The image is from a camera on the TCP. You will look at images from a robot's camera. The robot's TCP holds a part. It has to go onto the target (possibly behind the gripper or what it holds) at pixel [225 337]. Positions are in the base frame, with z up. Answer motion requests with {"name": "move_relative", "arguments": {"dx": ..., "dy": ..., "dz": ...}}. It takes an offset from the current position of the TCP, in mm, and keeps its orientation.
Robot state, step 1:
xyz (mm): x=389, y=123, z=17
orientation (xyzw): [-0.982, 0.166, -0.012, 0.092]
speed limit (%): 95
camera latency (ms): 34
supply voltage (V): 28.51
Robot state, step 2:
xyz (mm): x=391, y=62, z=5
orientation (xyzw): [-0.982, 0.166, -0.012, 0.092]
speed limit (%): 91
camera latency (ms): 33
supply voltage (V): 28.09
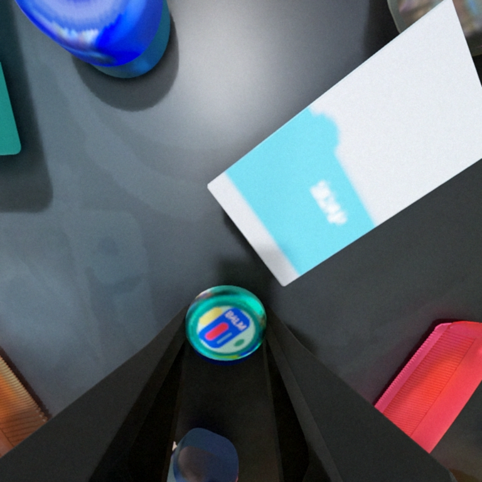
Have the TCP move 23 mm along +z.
{"name": "move_relative", "arguments": {"dx": 0, "dy": 0, "dz": 23}}

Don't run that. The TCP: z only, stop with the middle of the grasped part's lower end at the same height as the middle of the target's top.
{"name": "move_relative", "arguments": {"dx": 0, "dy": 0, "dz": -4}}

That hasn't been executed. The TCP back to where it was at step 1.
{"name": "move_relative", "arguments": {"dx": -2, "dy": 61, "dz": 12}}
